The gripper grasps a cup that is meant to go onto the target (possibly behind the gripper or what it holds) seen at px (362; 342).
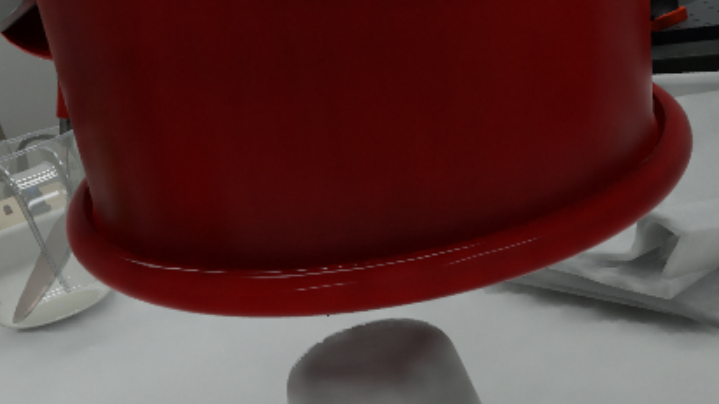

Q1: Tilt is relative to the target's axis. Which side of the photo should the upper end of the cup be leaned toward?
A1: The left.
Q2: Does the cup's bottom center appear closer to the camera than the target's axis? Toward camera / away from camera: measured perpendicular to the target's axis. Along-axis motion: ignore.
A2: yes
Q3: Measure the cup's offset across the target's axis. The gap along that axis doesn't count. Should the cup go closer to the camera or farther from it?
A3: Farther
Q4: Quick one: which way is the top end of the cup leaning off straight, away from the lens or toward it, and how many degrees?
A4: Toward the lens, 9°
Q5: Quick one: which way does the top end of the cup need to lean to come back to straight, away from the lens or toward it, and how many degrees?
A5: Away from the lens, 9°
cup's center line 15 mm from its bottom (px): (354, 80)
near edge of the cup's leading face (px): (409, 314)
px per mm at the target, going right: 6.2
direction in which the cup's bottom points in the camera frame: [0.17, 0.87, 0.46]
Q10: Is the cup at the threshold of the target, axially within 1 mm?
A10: no
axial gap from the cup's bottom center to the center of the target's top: 26.3 mm
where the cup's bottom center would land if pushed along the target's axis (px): (410, 332)
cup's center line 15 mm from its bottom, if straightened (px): (343, 80)
